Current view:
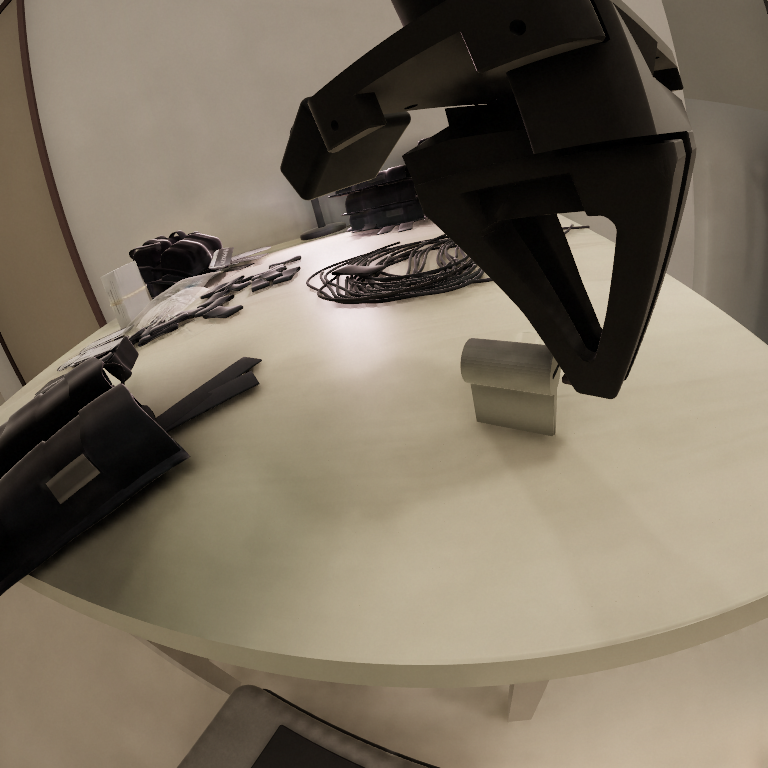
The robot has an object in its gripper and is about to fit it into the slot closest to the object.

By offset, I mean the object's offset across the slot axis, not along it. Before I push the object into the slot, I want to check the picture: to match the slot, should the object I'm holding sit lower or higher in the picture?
higher

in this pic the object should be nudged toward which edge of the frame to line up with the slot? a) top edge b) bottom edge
a

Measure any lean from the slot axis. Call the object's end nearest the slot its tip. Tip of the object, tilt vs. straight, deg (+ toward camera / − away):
-13°

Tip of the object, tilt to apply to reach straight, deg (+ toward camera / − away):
13°

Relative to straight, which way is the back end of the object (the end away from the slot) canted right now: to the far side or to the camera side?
Camera side
